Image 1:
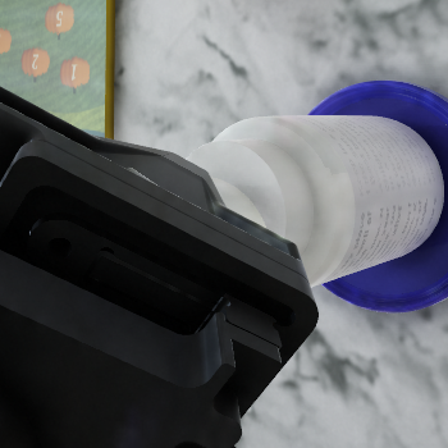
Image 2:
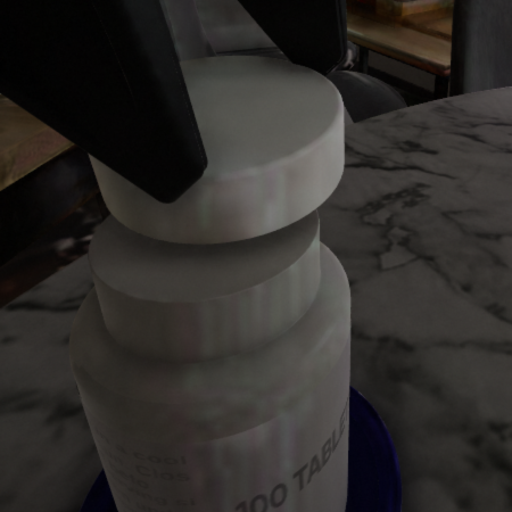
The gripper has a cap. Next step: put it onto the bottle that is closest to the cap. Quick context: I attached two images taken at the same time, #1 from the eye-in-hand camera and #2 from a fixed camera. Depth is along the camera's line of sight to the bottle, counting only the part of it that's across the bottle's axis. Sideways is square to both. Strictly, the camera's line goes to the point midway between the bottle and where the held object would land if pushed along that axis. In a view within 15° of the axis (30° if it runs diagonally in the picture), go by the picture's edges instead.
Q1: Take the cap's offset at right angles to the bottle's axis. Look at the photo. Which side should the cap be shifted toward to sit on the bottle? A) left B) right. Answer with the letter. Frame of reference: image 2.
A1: A
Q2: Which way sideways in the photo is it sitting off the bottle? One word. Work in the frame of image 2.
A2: right
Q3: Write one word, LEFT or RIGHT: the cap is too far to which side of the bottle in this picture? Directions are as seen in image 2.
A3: RIGHT
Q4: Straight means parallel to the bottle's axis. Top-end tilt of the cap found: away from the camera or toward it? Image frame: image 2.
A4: The top end is tilted 6° toward the camera.
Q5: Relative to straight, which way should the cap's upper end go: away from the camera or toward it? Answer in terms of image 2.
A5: Its upper end should go away from the camera.
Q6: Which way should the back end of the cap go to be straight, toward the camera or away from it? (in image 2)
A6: Away from the camera, by 6°.
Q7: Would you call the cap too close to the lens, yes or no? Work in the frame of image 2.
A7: No
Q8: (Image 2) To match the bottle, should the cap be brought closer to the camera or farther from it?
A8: Closer
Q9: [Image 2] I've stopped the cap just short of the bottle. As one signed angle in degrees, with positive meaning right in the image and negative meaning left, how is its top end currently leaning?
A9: -3°
